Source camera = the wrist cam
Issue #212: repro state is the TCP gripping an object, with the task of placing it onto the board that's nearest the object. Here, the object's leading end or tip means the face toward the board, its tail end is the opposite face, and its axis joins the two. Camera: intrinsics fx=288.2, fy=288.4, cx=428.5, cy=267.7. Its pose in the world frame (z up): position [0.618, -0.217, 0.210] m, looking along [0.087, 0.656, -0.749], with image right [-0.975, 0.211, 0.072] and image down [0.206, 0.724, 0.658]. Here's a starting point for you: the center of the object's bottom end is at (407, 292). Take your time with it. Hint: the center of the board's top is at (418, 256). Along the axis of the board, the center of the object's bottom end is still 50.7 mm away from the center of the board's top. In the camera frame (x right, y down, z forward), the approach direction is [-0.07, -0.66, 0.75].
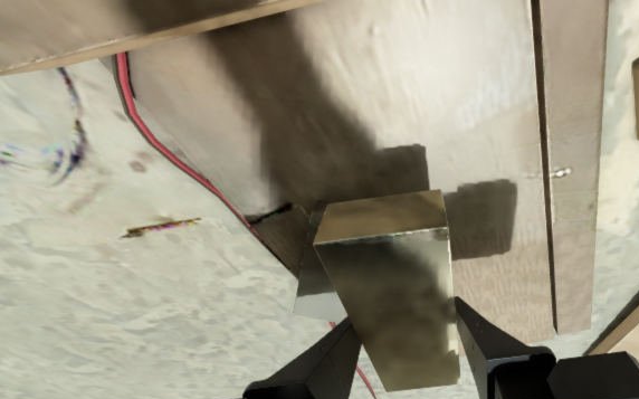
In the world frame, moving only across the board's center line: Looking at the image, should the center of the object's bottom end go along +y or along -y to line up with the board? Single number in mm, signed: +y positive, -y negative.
11.5

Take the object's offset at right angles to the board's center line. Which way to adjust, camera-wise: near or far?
Far.

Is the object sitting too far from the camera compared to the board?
No

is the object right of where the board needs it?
no

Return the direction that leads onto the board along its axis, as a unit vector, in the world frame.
[0.00, 0.00, -1.00]

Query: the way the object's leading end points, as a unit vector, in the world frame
[-0.02, -0.03, -1.00]

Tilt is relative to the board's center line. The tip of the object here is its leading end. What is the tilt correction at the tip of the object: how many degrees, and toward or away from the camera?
1.7° away from the camera

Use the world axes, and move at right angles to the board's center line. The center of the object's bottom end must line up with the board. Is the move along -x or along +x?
-x

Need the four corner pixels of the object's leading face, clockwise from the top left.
(326, 203), (441, 187), (455, 346), (387, 354)

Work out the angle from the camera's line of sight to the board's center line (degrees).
39.0°

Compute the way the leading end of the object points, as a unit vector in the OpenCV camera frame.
[-0.06, -0.68, 0.73]

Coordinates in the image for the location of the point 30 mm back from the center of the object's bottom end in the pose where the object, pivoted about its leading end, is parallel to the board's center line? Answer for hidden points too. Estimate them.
(408, 328)

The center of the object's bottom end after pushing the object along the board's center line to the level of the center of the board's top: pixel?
(406, 248)

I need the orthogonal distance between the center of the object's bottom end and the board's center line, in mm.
13.8 mm
